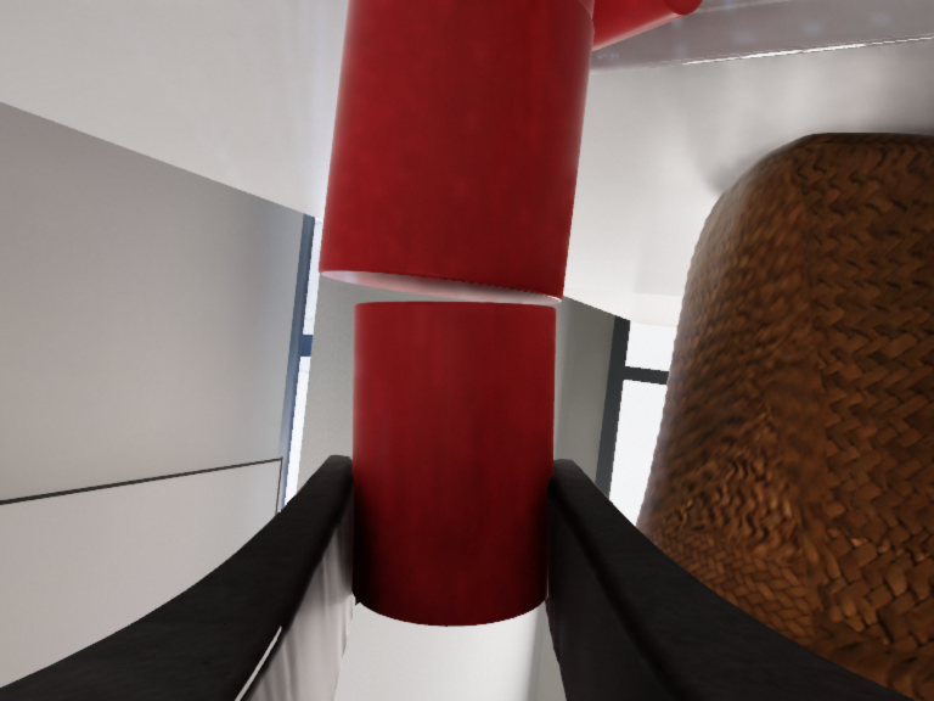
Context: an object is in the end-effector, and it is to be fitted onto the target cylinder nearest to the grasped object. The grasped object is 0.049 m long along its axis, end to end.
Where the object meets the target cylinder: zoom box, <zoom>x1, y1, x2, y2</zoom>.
<zoom>200, 160, 730, 690</zoom>
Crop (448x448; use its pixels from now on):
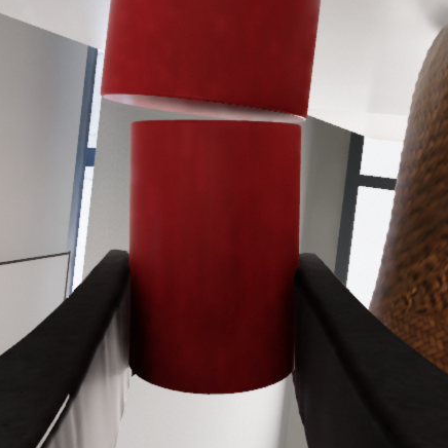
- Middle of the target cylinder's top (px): (204, 109)
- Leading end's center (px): (216, 123)
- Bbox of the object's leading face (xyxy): [130, 119, 301, 126]
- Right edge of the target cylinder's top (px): (305, 121)
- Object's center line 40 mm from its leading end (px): (213, 315)
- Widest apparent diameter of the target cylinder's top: 209 px
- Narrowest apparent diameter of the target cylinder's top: 15 px
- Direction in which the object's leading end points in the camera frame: [0.02, -1.00, -0.03]
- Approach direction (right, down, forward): [0.12, -0.99, -0.02]
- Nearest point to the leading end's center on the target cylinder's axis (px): (202, 123)
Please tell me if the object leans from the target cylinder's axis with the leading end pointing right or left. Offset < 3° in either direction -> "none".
Left
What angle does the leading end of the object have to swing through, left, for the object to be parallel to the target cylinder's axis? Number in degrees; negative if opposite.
-6
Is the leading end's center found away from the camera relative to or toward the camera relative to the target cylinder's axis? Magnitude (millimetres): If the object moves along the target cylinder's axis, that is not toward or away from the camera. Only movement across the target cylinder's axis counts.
Hard to tell from this view: somewhere between 18.0 mm toward and 5.0 mm toward. I'd look again from closer, or from another side.
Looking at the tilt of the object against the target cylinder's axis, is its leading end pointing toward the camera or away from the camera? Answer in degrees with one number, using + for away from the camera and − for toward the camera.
0
